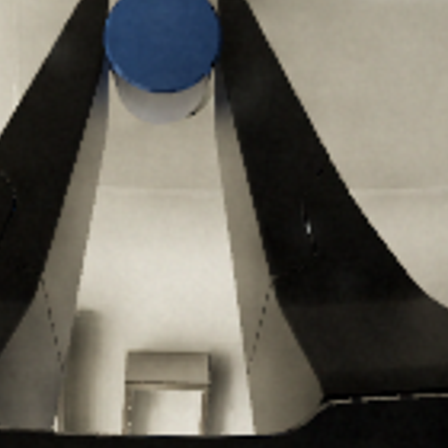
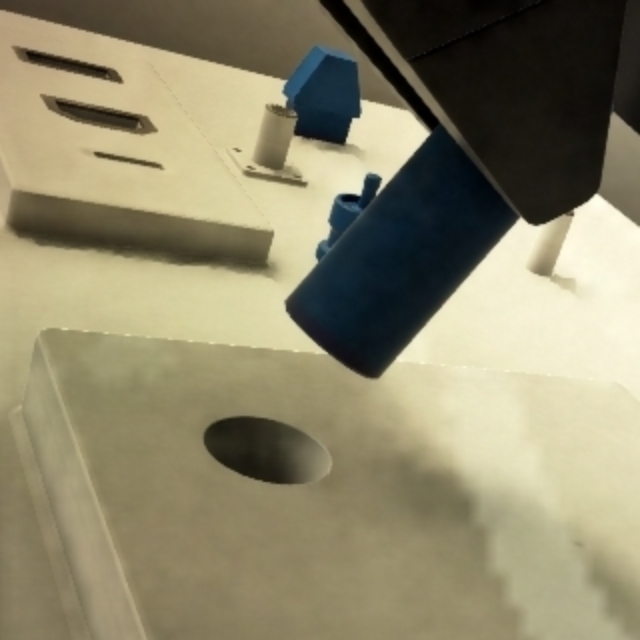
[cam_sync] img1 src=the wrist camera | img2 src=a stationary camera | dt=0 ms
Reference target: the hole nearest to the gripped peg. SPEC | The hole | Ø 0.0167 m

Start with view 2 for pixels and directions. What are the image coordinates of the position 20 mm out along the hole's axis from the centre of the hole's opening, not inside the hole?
(308, 318)
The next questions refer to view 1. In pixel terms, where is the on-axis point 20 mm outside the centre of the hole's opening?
(173, 115)
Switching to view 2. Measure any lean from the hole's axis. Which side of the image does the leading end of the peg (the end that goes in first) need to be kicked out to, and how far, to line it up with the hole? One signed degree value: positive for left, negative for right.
-23°
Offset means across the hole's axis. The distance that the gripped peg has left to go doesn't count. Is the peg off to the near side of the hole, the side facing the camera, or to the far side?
far
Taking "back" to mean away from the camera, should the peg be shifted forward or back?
forward
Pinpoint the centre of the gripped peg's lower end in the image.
(330, 342)
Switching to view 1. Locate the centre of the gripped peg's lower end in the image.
(160, 81)
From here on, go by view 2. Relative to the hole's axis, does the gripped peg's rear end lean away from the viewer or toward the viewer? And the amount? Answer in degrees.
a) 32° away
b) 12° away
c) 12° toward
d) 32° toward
b
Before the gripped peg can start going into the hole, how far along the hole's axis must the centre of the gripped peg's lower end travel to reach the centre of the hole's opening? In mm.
16 mm
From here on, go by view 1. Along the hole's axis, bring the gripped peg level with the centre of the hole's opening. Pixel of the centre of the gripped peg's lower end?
(161, 55)
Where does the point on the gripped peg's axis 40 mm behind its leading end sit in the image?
(162, 46)
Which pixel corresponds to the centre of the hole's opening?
(172, 80)
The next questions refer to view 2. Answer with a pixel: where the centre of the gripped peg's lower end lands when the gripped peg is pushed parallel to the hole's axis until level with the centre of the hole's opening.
(299, 440)
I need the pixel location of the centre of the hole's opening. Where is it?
(269, 448)
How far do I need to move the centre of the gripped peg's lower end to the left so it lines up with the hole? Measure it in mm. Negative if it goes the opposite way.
4
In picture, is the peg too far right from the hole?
Yes
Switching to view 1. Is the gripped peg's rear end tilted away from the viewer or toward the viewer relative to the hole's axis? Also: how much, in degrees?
toward, 26°
